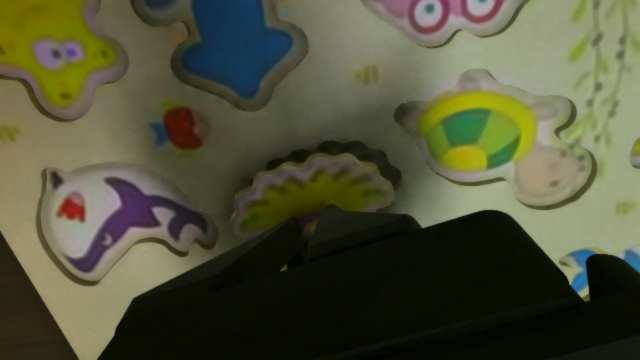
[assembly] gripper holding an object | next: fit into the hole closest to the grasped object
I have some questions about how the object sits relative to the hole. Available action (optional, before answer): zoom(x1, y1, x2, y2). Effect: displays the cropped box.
zoom(160, 30, 480, 350)
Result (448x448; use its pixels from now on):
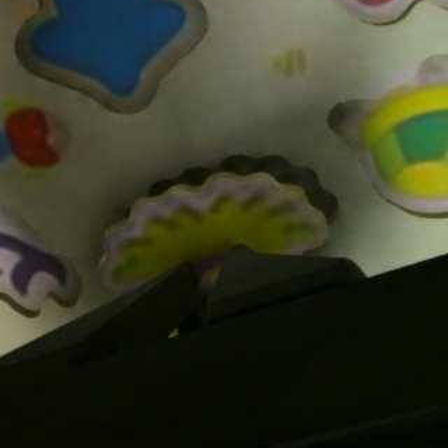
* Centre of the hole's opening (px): [231, 250]
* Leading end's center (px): [217, 265]
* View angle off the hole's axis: 30°
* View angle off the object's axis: 35°
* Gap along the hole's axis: 7 mm
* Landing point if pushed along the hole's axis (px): [216, 252]

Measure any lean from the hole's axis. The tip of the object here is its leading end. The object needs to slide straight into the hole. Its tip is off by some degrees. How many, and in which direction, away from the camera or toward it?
4 degrees, toward the camera.

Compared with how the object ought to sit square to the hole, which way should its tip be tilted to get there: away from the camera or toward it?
Away from the camera

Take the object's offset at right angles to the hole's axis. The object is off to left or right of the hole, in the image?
Left

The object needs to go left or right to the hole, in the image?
Right
